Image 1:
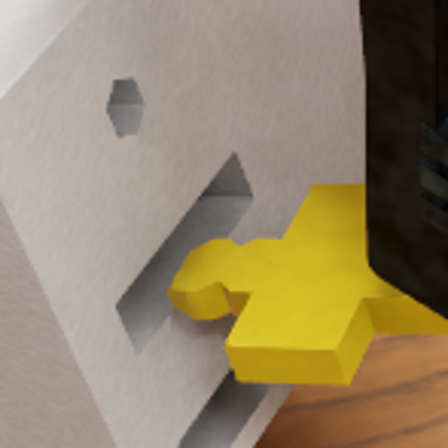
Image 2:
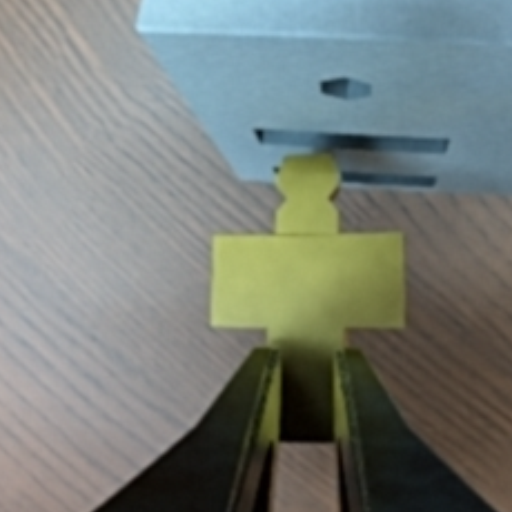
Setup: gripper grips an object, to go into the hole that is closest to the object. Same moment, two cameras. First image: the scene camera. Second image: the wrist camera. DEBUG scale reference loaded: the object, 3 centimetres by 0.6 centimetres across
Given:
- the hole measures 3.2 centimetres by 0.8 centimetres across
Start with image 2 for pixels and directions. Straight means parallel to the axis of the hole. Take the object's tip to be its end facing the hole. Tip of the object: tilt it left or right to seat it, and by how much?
Right by 5°

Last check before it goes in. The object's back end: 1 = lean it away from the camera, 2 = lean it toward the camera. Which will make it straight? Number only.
2

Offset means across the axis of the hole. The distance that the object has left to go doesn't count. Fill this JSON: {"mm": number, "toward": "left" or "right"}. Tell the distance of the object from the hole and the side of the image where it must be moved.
{"mm": 6.7, "toward": "right"}
